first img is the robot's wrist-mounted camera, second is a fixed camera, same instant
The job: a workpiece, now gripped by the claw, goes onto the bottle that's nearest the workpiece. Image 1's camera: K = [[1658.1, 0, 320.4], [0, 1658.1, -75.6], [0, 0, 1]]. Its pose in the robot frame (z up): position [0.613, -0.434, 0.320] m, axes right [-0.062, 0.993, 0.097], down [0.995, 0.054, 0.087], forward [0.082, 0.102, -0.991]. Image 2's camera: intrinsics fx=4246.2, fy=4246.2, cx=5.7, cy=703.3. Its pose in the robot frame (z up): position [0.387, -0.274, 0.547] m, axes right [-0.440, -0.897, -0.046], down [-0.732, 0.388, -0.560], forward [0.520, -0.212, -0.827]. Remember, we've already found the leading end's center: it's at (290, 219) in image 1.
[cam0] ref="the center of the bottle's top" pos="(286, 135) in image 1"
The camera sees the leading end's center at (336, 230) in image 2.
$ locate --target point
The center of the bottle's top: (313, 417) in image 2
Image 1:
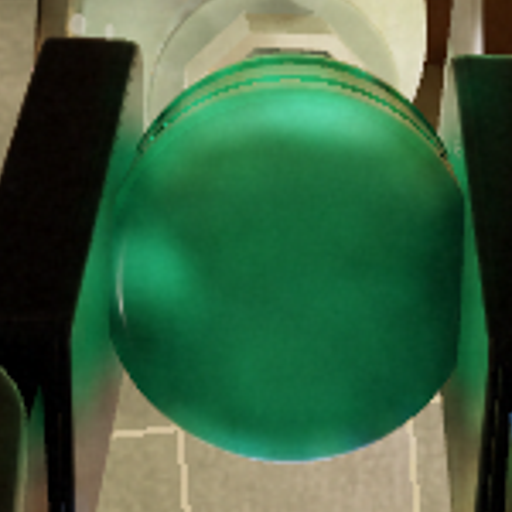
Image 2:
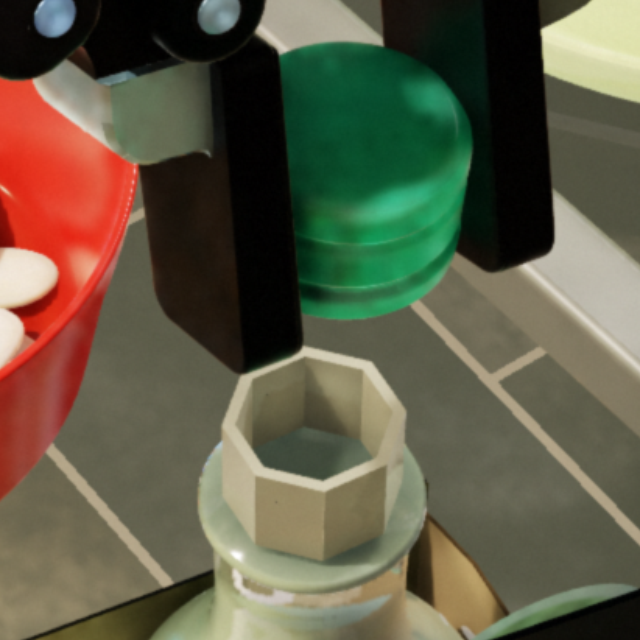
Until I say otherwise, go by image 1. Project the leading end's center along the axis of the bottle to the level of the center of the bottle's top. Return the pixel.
(264, 132)
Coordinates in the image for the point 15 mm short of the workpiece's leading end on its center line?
(290, 276)
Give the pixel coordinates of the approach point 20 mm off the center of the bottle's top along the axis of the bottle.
(305, 186)
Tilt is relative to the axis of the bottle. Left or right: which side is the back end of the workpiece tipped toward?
Left
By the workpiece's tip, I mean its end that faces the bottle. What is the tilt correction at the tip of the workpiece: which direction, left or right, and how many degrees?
Left, 5°
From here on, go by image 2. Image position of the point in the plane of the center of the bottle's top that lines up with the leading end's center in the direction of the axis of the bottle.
(331, 412)
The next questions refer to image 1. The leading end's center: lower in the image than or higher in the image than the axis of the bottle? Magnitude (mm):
Higher, 0.3 mm
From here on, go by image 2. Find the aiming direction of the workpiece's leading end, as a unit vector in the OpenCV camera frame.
[-0.03, 0.58, 0.81]
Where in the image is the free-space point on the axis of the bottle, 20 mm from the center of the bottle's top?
(316, 305)
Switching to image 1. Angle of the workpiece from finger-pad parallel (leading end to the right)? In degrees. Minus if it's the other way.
0
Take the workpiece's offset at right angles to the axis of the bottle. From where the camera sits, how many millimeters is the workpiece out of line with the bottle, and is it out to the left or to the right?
2.1 mm, to the left
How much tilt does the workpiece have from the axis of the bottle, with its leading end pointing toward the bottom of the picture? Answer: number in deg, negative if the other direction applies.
+1
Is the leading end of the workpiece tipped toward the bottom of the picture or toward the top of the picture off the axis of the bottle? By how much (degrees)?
Down, 1°
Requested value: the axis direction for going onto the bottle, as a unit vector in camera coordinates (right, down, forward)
[-0.10, -0.09, 0.99]
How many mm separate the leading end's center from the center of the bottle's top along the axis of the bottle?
31.5 mm
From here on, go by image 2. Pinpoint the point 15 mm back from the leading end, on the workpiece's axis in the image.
(350, 133)
